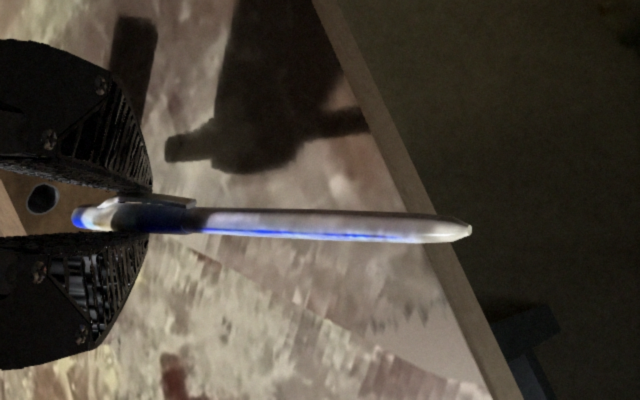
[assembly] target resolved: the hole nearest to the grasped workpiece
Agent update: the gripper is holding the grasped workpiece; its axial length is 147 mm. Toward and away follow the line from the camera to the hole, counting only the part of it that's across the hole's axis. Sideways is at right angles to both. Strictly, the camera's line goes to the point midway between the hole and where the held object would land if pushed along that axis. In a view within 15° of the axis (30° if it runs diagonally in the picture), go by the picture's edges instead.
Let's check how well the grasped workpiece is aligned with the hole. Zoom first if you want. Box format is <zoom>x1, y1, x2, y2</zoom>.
<zoom>0, 130, 150, 280</zoom>
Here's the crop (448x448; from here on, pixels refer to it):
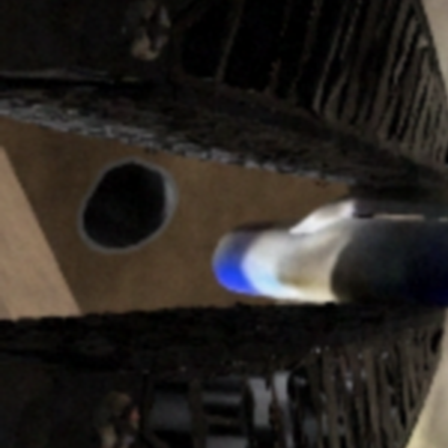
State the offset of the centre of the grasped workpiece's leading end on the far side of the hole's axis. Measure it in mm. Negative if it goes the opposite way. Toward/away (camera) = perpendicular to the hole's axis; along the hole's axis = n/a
2.8
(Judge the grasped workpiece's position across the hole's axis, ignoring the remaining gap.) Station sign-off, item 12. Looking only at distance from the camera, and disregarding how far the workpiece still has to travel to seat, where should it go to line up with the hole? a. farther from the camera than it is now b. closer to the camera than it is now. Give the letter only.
b
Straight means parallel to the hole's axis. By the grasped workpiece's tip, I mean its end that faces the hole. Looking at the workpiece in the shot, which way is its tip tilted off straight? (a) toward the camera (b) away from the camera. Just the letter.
b
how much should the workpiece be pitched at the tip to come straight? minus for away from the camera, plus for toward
+11°
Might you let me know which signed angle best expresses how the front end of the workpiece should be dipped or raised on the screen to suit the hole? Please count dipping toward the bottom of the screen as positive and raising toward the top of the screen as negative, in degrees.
-13°
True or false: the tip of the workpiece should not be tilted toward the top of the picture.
False
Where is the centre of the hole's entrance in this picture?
x=128, y=208
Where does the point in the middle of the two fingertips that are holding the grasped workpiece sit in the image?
x=411, y=247
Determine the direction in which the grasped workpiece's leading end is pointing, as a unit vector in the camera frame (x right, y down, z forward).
[-0.79, -0.01, 0.61]
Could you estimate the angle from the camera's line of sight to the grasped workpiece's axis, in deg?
31 degrees
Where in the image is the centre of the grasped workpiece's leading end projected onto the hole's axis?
x=219, y=253
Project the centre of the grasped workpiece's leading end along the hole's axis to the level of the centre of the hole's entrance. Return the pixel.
x=149, y=211
